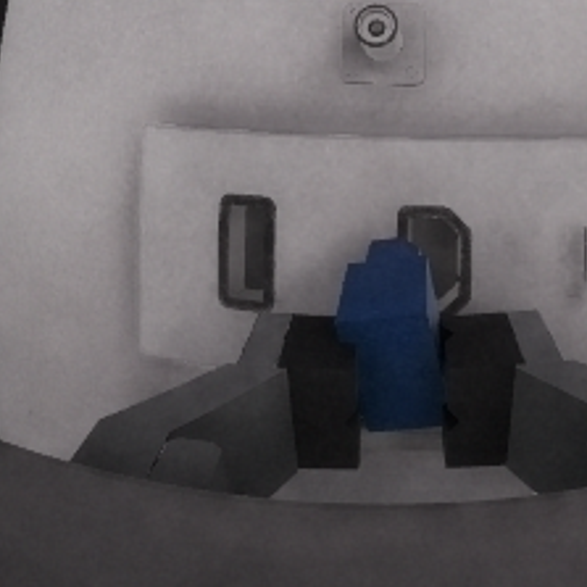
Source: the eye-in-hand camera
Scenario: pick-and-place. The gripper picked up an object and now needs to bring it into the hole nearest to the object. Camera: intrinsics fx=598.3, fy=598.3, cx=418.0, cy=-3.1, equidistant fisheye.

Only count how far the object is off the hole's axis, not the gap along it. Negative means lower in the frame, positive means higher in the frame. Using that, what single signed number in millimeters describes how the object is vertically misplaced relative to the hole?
-1.1 mm

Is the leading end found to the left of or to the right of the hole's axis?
Left

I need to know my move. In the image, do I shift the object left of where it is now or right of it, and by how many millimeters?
Right of it, 5.3 mm

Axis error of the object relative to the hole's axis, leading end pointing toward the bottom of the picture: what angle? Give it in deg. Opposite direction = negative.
-20

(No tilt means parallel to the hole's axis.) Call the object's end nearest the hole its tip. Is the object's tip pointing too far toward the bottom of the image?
No

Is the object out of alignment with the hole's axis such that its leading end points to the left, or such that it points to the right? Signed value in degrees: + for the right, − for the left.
1

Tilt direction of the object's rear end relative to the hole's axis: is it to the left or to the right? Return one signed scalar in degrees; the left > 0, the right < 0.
1
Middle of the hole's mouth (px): (433, 265)
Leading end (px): (403, 281)
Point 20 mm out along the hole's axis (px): (434, 285)
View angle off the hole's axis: 9°
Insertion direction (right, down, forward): [0.02, 0.28, 0.96]
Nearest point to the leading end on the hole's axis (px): (434, 275)
